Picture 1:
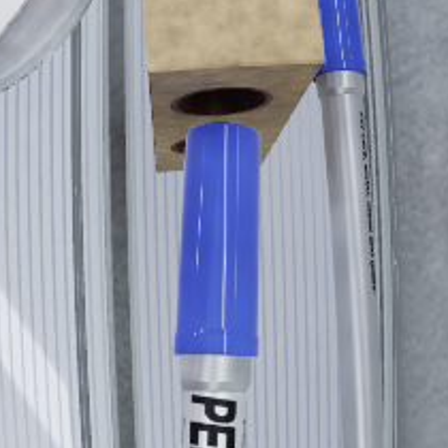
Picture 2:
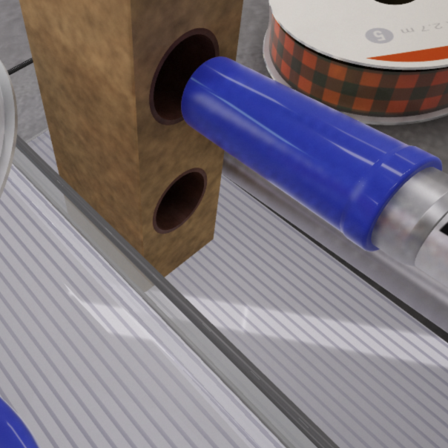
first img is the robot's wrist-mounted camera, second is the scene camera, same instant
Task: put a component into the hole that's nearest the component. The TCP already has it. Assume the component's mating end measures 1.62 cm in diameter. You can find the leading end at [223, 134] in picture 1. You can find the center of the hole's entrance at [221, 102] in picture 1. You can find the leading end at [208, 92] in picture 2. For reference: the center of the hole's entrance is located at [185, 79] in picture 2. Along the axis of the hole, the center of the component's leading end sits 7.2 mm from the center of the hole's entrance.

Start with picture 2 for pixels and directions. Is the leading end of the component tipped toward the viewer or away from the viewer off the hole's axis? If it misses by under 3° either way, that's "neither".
Away
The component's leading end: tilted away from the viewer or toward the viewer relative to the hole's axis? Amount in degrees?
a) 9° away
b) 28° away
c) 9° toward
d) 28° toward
a
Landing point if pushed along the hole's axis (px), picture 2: [184, 79]
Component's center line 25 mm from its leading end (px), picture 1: [219, 248]
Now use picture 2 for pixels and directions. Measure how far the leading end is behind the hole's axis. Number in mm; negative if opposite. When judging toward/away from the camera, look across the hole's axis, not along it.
0
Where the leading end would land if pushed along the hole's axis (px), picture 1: [220, 102]
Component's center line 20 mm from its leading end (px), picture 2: [277, 133]
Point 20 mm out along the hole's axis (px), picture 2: [256, 119]
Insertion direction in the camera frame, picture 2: [-0.66, -0.58, 0.48]
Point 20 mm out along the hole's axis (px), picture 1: [230, 193]
